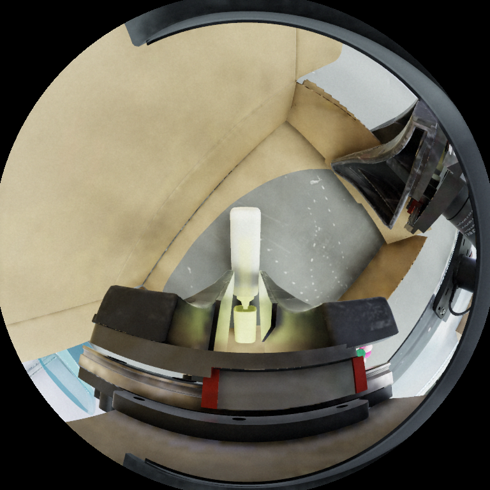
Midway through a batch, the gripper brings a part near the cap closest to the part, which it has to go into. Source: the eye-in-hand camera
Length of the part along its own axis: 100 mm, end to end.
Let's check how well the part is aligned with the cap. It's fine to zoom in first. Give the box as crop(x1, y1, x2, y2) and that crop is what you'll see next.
crop(190, 270, 290, 370)
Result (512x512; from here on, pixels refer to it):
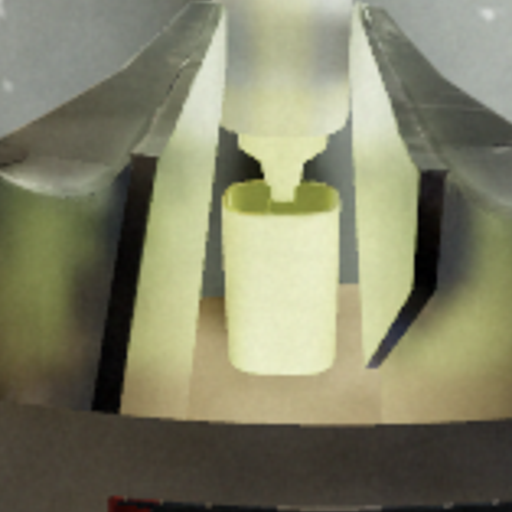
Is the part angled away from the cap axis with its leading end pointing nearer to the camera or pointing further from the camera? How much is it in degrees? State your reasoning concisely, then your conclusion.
If it were straight, the part would be seen about 62° from end-on
It's seen about 46° from end-on
Its rear end leans 62 - 46 = 16° nearer to the camera, so its leading end points further from the camera
Answer: 16° further
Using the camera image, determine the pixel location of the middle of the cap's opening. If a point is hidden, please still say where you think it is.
(280, 198)
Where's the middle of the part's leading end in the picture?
(282, 198)
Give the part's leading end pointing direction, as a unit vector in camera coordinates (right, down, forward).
[0.00, 0.92, 0.40]
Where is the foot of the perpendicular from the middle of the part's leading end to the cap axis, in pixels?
(280, 190)
